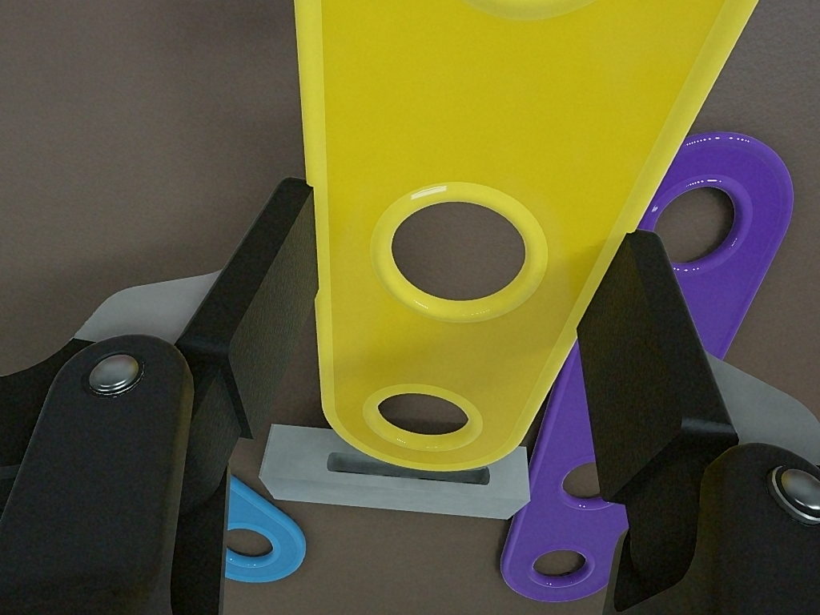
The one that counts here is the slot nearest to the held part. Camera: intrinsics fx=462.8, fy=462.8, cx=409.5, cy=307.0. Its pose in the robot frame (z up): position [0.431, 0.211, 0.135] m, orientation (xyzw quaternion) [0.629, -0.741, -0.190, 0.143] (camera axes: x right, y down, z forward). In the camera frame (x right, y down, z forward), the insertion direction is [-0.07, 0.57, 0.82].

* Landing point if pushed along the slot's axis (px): (409, 476)
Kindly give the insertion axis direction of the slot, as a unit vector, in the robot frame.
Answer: [-0.86, 0.23, -0.46]
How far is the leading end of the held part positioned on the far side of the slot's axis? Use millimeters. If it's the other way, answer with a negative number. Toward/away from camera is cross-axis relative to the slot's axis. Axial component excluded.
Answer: -2.3
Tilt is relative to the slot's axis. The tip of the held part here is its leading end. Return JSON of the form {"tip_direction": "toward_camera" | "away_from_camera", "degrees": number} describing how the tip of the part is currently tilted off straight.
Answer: {"tip_direction": "toward_camera", "degrees": 10}
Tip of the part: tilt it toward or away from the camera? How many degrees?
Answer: Away, 10°
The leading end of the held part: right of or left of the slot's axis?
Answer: Right
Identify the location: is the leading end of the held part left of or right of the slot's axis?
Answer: Right
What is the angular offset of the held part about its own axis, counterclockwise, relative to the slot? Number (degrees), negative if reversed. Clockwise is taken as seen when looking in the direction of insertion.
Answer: -5
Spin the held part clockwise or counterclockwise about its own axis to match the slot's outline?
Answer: Counterclockwise
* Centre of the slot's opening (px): (408, 468)
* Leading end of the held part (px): (412, 463)
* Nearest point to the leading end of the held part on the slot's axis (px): (412, 454)
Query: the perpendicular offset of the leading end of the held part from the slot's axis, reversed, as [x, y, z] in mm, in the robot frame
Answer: [1.1, -0.1, -2.1]
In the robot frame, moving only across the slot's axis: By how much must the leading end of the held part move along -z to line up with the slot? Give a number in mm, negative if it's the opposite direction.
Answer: 2.1
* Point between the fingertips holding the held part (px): (458, 239)
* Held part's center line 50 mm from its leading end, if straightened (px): (430, 391)
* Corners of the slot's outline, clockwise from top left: (328, 451), (489, 466), (490, 485), (325, 471)
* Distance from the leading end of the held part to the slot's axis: 2.4 mm
